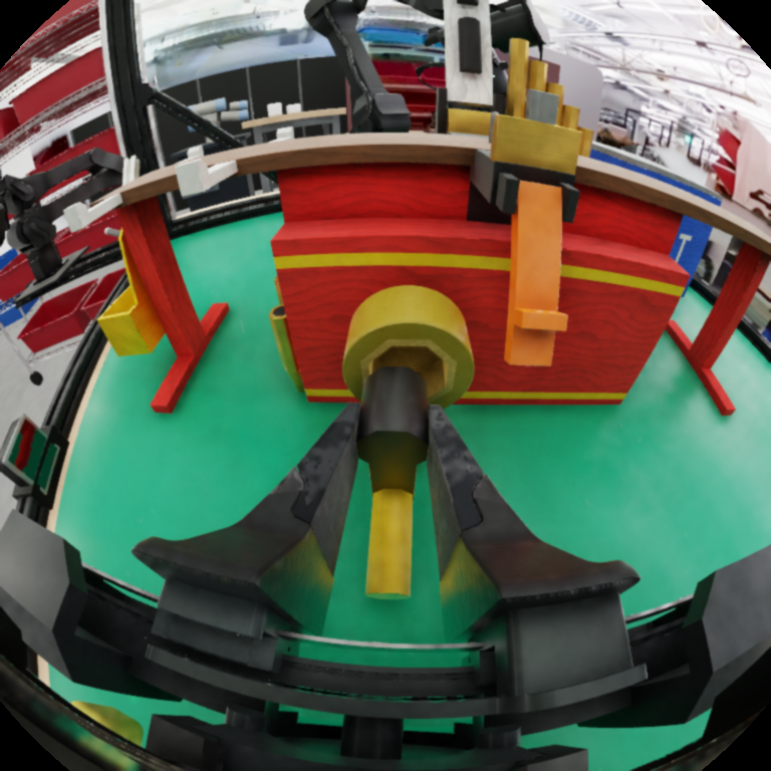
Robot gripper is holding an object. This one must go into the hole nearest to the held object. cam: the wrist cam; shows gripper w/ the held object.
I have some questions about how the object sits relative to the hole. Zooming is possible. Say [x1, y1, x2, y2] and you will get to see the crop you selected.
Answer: [280, 230, 680, 630]
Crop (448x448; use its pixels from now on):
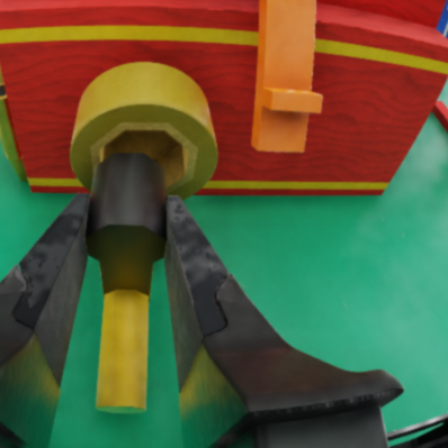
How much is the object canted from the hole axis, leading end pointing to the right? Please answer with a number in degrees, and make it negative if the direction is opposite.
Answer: 1
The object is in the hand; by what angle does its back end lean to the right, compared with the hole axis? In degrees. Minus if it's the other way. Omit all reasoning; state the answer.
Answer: -1
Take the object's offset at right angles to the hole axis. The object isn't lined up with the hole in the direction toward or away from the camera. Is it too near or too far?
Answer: Too far
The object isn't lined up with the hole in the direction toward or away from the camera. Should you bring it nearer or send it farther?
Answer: Nearer
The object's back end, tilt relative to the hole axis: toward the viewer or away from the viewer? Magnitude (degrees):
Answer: 0°
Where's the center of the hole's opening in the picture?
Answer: (143, 163)
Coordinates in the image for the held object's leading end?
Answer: (129, 177)
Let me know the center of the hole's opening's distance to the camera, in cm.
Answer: 12.2 cm
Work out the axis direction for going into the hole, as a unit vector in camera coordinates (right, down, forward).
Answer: [0.04, -0.73, 0.69]
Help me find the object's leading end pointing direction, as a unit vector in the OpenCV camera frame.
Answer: [0.05, -0.72, 0.69]
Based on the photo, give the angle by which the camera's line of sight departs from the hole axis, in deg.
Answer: 45°
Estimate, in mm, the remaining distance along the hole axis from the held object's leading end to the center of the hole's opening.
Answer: 2.7 mm
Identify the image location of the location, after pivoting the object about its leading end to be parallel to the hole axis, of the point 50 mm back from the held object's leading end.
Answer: (124, 327)
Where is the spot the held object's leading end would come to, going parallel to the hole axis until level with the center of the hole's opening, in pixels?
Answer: (129, 171)
